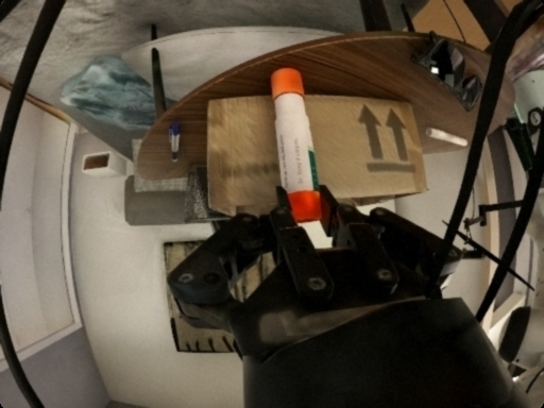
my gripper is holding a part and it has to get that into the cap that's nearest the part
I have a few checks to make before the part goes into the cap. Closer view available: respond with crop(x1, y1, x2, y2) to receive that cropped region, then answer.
crop(250, 70, 400, 220)
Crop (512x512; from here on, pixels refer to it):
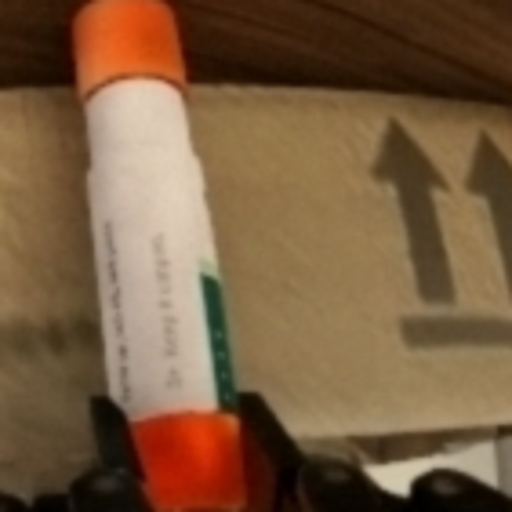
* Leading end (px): (134, 107)
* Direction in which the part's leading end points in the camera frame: [-0.09, -0.98, 0.18]
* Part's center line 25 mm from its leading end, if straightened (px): (146, 199)
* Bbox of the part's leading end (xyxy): [86, 78, 182, 133]
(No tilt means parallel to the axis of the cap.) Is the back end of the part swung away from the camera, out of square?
No
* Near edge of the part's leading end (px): (130, 78)
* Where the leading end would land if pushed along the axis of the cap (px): (133, 100)
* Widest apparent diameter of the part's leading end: 97 px
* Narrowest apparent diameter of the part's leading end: 54 px
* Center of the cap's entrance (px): (134, 101)
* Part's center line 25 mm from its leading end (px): (147, 194)
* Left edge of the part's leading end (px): (86, 113)
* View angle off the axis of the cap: 59.9°
